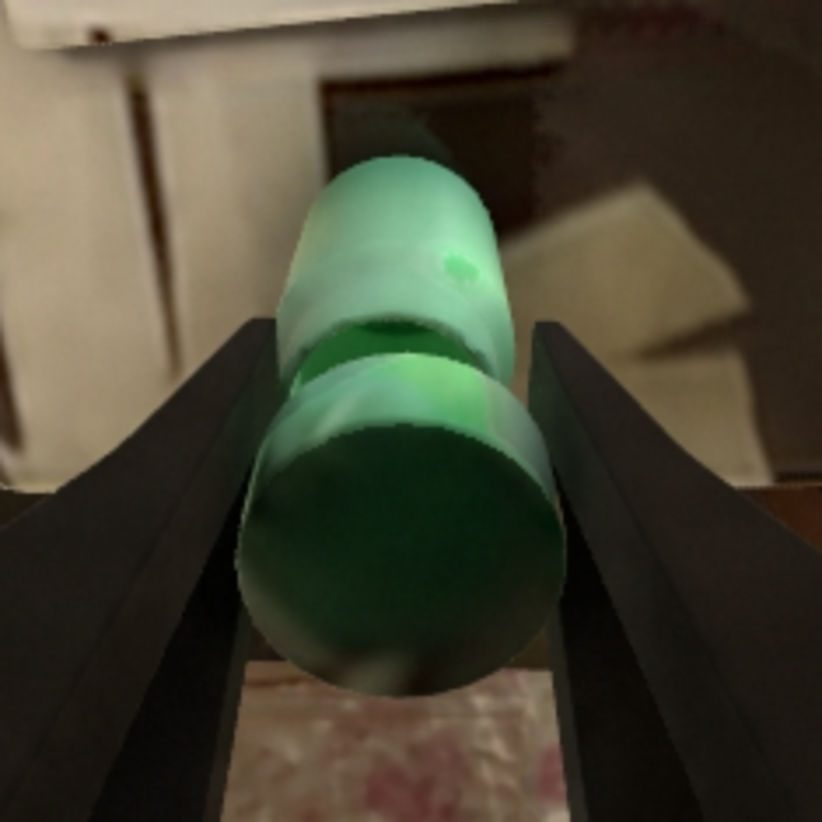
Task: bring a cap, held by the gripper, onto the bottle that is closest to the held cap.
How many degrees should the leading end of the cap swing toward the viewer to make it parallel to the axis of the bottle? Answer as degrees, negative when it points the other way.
-4.5
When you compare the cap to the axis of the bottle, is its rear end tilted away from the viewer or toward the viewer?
away
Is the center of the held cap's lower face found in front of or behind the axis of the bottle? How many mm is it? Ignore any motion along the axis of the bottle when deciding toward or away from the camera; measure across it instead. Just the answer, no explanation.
behind, 1.5 mm
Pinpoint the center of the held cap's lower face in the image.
(402, 481)
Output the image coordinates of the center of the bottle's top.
(389, 417)
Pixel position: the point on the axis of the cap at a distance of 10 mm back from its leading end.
(402, 560)
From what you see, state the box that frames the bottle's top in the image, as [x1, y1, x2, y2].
[273, 309, 504, 521]
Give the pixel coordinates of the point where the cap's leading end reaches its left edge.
(253, 478)
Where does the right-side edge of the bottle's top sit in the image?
(505, 421)
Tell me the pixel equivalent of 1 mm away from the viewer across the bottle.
8.6
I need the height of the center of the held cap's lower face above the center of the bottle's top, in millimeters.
8.6 mm
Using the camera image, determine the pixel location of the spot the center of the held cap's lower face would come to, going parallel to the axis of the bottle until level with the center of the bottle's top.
(404, 430)
